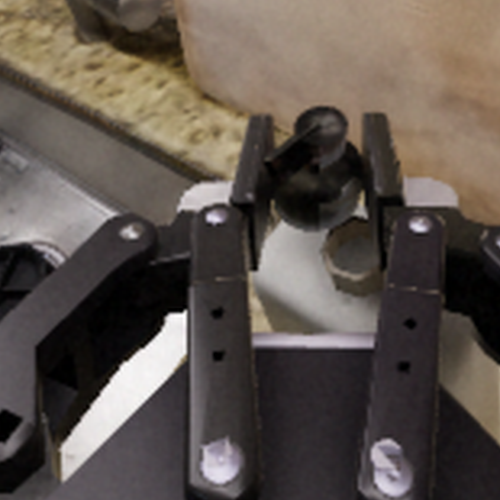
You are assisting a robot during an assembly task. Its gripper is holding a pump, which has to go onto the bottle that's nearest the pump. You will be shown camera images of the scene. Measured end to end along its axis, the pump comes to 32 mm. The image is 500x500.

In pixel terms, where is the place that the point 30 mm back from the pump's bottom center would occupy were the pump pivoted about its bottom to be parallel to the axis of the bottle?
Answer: [298, 125]
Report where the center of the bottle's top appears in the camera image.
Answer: [356, 246]
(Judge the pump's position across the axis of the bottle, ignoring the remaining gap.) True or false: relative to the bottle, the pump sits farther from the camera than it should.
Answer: True
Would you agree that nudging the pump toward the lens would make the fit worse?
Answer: No
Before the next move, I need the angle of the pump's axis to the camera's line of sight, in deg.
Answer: 36°
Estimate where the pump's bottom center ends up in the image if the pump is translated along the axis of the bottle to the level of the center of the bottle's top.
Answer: [320, 208]
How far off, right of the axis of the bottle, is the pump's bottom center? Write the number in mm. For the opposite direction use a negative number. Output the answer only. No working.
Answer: -7
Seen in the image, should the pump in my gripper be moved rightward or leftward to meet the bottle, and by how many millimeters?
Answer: Rightward, 7 mm
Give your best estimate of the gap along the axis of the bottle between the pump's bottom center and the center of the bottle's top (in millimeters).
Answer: 6 mm
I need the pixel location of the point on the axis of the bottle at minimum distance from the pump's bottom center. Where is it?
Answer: [353, 234]
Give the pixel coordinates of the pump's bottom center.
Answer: [316, 195]
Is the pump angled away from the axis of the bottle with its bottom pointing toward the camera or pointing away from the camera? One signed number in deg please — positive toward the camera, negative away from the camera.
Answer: -3
